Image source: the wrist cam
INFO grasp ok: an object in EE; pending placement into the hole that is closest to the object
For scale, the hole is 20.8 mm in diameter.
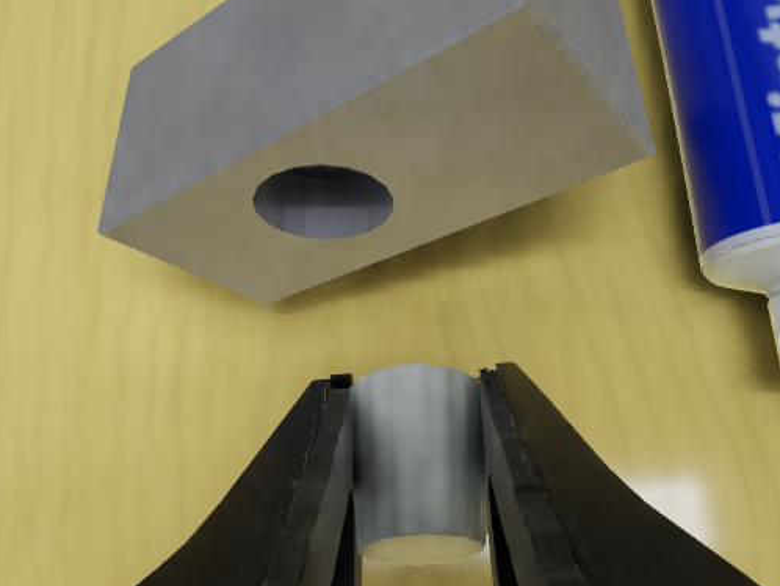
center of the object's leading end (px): [414, 391]
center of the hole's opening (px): [323, 205]
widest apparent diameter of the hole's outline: 140 px
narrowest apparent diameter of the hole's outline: 73 px
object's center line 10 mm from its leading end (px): [418, 469]
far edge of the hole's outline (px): [327, 239]
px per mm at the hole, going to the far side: 3.6
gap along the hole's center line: 28.9 mm
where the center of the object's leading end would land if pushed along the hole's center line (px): [408, 199]
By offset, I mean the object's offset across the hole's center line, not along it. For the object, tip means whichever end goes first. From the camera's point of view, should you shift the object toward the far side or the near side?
The far side
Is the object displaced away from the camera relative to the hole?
No
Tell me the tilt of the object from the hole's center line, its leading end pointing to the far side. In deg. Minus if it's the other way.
+6
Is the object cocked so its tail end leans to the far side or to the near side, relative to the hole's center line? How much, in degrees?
near side, 6°
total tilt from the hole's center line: 6°
